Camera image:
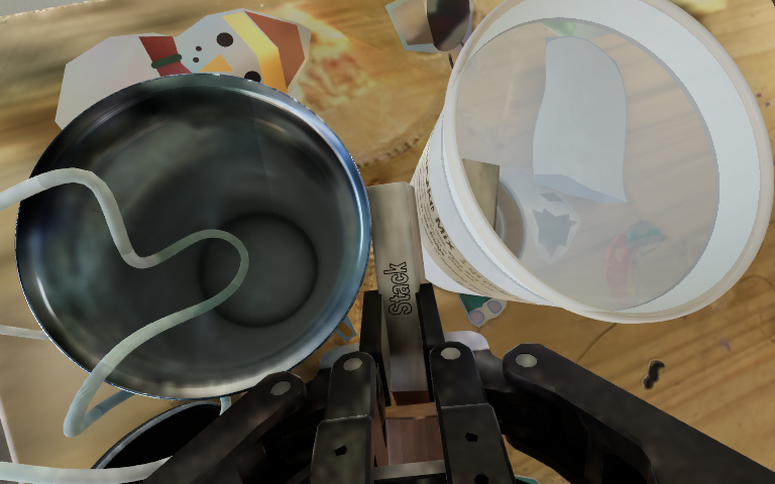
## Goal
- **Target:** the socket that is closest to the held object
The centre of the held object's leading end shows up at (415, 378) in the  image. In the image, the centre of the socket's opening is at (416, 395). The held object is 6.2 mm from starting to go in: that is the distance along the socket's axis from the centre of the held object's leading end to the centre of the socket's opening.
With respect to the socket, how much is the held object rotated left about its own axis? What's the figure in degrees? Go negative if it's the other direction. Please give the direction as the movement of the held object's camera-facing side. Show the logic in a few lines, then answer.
Across its leading end, its midline runs from (396, 379) to (434, 377)
Matched to the socket, that would run from (396, 381) to (433, 375)
So it's rolled about 17° left
So: +17
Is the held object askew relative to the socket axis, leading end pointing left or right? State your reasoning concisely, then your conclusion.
Leading end at (415, 378)
50 mm back along its center line: (399, 251)
If it were straight, that would be at (404, 251)
The difference has a component of 4.8 px left
At about 2.52 px/mm, that's 4.8 / 2.52 = 1.9 mm
Its back end leans asin(1.9 / 50) = 2° that way, so its leading end points right
So: right
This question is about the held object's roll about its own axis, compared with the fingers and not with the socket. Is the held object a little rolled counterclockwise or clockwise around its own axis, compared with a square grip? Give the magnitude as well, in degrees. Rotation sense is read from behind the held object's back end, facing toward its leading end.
9° clockwise
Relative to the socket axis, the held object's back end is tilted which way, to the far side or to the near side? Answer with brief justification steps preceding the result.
If it were straight, the held object would be seen about 80° from end-on
It's seen about 69° from end-on
Its back end leans 80 - 69 = 11° to the near side, so its leading end points to the far side
So: near side
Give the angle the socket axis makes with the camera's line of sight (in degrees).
78
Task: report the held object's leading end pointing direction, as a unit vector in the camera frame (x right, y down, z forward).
[0.12, 0.99, 0.03]
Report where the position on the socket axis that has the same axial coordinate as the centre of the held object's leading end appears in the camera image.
(415, 378)
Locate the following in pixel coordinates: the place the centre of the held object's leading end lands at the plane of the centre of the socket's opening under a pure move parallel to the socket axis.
(416, 395)
